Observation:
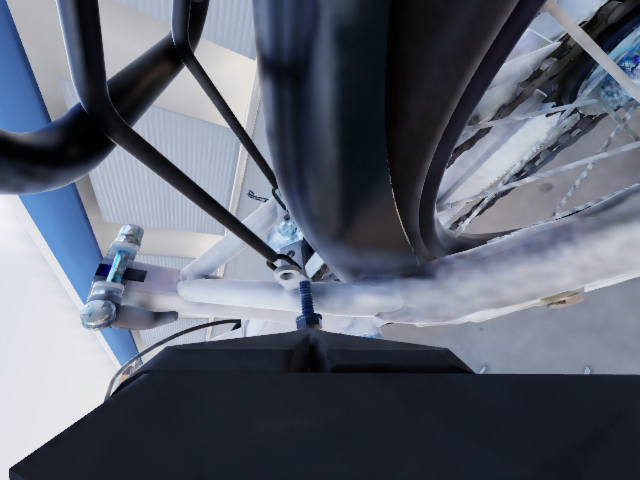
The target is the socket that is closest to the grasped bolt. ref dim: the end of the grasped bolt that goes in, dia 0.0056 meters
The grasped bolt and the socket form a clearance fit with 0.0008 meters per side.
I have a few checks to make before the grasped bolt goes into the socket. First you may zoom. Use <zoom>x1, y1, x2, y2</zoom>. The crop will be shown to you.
<zoom>240, 250, 340, 350</zoom>
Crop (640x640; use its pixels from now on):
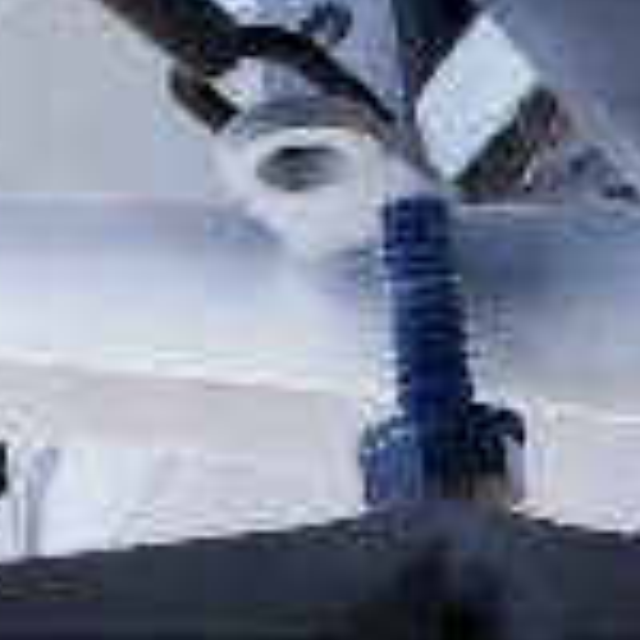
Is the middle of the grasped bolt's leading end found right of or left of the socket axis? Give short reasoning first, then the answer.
Leading end at x=414, y=212, socket at x=305, y=167
Gap along the axis ≈ 2.3 mm
Pushed straight in, it lands at x=411, y=185
Its miss has a component of 104.2 px right
Scale that way ≈ 13.38 px/mm
Offset = 104.2 / 13.38 = 7.8 mm
=> right
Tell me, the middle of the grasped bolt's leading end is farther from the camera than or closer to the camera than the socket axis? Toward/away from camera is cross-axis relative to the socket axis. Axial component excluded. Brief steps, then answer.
Leading end at x=414, y=212, socket at x=305, y=167
Gap along the axis ≈ 2.3 mm
Pushed straight in, it lands at x=411, y=185
Its miss has a component of 28.6 px farther from the camera
Scale that way ≈ 6.35 px/mm
Offset = 28.6 / 6.35 = 4.5 mm
=> farther
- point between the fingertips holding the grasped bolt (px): x=442, y=602
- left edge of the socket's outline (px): x=255, y=173
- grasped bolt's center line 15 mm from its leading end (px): x=436, y=405
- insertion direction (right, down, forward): [-0.14, -0.79, 0.59]
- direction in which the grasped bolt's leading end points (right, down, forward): [-0.14, -0.79, 0.60]
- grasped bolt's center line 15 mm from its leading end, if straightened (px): x=435, y=406
